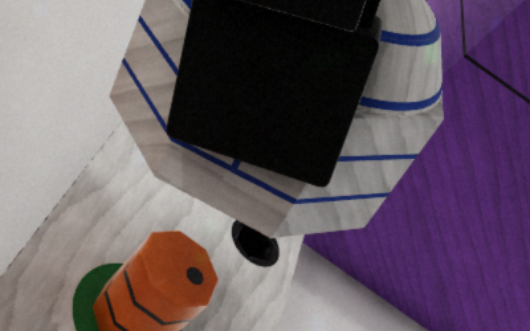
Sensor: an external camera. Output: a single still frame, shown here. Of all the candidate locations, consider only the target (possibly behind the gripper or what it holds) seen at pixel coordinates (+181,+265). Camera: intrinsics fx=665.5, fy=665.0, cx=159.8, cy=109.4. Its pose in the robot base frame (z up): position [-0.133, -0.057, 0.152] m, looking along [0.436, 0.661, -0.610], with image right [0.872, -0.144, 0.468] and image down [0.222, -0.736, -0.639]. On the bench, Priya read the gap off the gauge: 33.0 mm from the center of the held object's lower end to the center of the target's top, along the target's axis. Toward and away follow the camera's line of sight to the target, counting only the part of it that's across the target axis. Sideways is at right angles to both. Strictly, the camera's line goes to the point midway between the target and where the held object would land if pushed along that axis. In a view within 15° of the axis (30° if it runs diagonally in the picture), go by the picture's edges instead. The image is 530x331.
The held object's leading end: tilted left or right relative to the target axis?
Right

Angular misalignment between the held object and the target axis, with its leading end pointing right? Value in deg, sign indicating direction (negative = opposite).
11

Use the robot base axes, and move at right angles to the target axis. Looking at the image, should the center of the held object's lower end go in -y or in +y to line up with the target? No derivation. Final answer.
-y

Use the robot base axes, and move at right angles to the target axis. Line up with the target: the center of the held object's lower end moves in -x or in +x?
+x

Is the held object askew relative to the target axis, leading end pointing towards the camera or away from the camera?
Towards

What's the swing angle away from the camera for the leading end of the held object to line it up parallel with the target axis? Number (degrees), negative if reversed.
3

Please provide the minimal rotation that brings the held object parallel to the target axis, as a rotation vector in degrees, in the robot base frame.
[10, 6, 0]

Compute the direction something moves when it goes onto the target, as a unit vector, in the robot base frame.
[0.00, 0.00, -1.00]

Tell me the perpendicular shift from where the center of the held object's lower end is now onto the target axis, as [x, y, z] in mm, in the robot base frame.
[7.8, -1.7, 0.0]
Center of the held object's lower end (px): (245, 134)
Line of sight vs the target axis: 44°
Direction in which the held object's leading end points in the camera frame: [-0.34, 0.78, 0.53]
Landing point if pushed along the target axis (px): (141, 251)
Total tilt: 12°
